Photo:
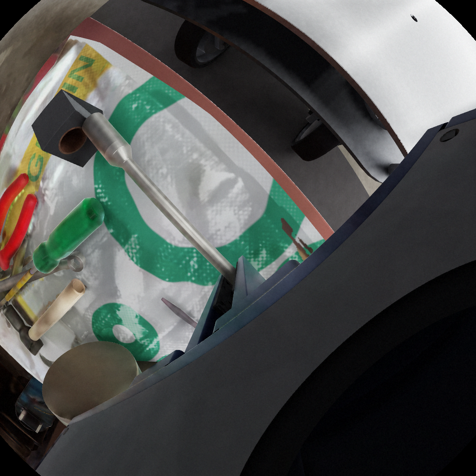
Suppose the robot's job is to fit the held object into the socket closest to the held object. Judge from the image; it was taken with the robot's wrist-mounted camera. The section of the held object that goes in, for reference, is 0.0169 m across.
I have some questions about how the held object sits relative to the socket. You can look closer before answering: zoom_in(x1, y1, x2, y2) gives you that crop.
zoom_in(0, 20, 140, 160)
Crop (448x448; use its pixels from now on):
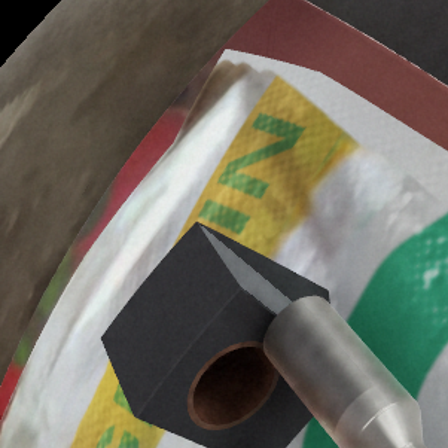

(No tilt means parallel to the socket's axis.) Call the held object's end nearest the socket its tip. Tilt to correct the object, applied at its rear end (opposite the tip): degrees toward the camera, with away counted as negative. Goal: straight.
6°

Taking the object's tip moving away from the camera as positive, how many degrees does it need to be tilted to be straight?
6°
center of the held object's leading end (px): (296, 327)
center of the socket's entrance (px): (234, 386)
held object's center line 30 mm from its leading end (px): (368, 414)
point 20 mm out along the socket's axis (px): (269, 441)
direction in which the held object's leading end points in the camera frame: [-0.67, -0.72, -0.16]
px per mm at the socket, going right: 4.7
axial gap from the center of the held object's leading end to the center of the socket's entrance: 2.9 mm
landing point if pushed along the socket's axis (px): (291, 321)
